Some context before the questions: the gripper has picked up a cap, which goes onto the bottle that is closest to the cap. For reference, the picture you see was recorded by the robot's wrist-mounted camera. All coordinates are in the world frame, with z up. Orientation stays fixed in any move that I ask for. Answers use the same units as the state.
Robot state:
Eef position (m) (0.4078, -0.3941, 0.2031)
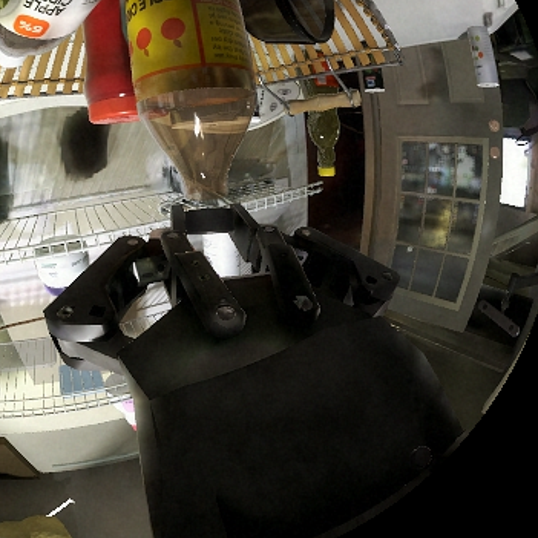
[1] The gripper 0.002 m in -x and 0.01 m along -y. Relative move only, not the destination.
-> (-0.0020, -0.0100, 0.0000)
